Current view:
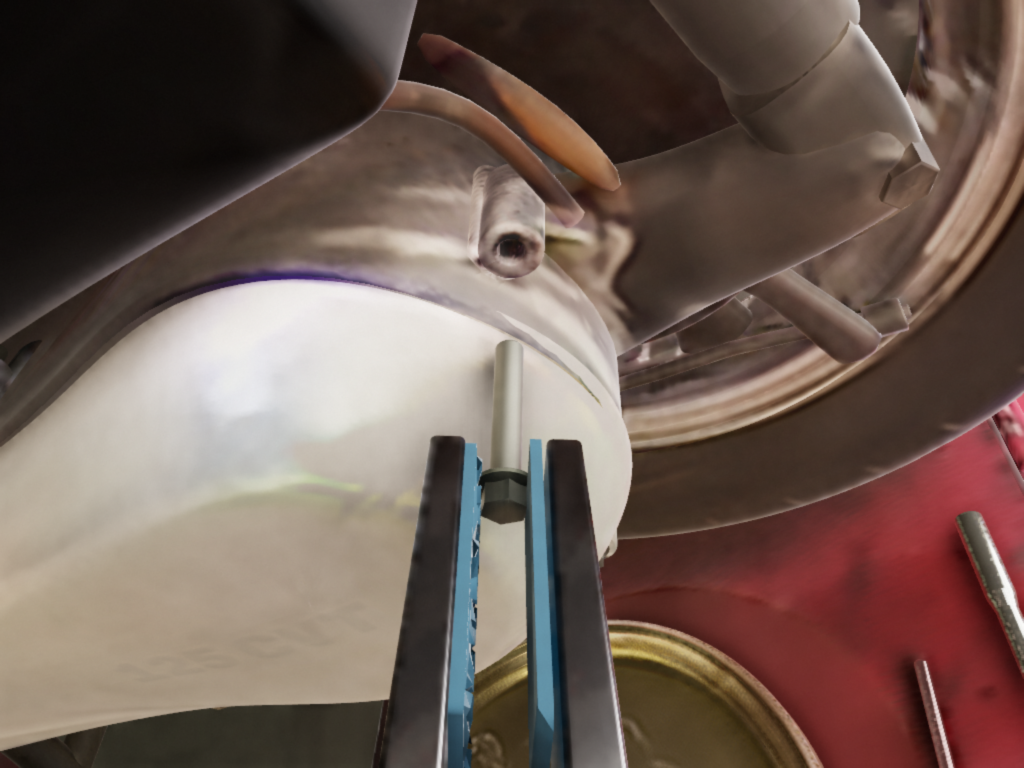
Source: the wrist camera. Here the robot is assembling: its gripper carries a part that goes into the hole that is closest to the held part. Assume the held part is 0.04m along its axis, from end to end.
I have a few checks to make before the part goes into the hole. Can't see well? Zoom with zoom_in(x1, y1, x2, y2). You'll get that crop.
zoom_in(370, 150, 720, 500)
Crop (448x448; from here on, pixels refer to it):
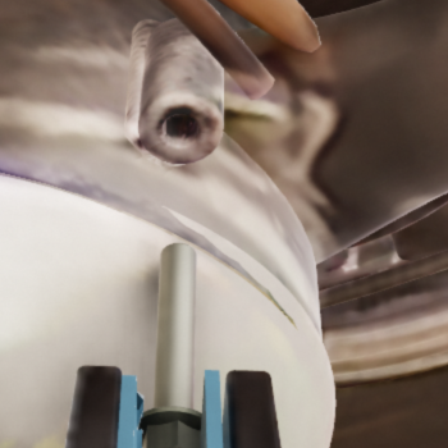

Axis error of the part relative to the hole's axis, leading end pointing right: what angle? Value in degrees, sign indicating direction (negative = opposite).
-2

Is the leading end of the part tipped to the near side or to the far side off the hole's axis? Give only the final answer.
Near side

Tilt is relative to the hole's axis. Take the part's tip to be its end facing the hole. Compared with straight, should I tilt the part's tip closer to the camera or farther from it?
Farther from the camera.

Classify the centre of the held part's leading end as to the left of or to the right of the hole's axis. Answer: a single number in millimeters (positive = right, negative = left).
1.3

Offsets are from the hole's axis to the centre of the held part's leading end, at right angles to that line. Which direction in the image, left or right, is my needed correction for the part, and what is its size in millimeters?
Left, 1.3 mm

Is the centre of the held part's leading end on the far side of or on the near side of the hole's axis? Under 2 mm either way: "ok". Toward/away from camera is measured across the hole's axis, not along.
Far side
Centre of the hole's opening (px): (180, 131)
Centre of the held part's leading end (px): (178, 252)
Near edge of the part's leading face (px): (179, 240)
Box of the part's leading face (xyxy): [160, 240, 196, 264]
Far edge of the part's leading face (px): (177, 264)
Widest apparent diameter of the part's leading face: 37 px
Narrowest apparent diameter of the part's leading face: 24 px
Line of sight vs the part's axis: 48°
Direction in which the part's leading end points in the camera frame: [0.02, -0.77, 0.63]
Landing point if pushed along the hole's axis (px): (184, 170)
